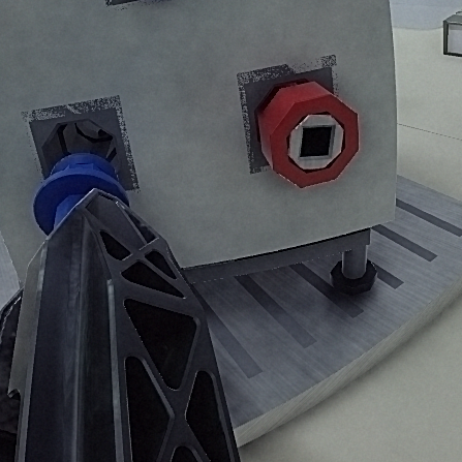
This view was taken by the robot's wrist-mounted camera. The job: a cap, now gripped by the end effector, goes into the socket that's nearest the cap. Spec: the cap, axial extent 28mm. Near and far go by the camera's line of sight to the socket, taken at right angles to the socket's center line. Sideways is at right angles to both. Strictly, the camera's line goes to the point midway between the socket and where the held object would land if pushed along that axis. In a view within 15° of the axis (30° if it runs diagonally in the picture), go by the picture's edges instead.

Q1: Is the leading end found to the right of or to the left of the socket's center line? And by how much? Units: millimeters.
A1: 2.8 mm right
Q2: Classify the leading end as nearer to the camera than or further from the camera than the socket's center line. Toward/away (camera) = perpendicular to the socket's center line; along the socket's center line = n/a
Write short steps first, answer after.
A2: Leading end at [84, 178], socket at [82, 155]
Gap along the axis ≈ 3.6 mm
Pushed straight in, it lands at [86, 172]
Its miss has a component of 14.1 px further from the camera
Scale that way ≈ 3.27 px/mm
Offset = 14.1 / 3.27 = 4.3 mm
Answer: further
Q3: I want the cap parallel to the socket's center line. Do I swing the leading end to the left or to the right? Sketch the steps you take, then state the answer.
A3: Leading end at [84, 178]
10 mm back along its center line: [82, 200]
If it were straight, that would be at [77, 196]
The difference has a component of 5.9 px to the right
At about 4.08 px/mm, that's 5.9 / 4.08 = 1.4 mm
Its rear end leans asin(1.4 / 10) = 8° that way, so its leading end points to the left
Answer: right
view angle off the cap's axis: 33 deg
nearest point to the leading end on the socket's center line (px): [79, 161]
